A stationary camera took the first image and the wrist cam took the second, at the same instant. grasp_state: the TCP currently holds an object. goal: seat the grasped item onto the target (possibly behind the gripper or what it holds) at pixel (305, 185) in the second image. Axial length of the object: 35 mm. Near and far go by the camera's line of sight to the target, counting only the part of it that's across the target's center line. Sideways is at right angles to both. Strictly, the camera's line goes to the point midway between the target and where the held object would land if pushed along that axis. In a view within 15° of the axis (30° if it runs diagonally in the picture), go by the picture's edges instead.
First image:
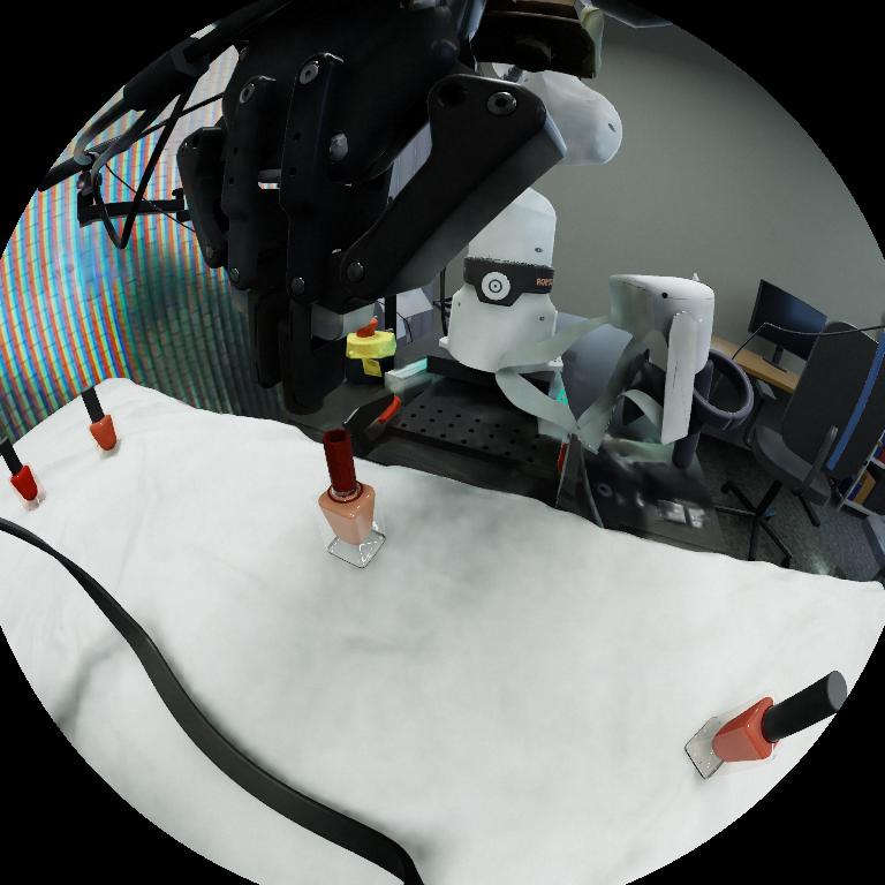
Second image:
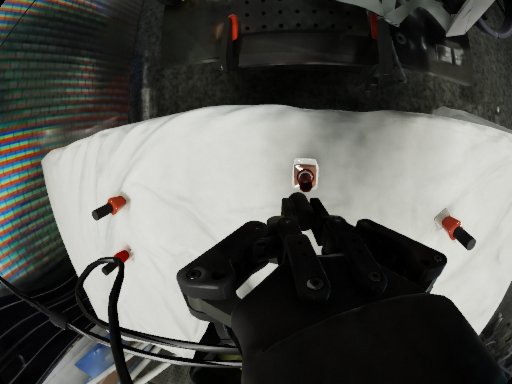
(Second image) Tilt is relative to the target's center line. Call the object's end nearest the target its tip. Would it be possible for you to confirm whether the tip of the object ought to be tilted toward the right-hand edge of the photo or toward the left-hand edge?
It ought to be tilted toward the right-hand edge.
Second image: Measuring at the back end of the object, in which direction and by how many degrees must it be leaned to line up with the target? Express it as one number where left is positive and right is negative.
+11°
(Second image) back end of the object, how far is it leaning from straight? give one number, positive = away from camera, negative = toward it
+4°
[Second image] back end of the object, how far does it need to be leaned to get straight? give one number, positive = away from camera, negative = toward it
-4°
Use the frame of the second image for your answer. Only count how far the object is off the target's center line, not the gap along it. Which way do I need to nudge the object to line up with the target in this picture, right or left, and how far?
Right, 7.4 mm
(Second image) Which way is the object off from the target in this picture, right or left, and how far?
Left, 7.4 mm
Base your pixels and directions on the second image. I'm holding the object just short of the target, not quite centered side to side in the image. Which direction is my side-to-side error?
Leftward.
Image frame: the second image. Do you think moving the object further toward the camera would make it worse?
No
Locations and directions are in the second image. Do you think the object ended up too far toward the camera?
No
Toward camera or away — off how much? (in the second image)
8.0 mm away from the camera.
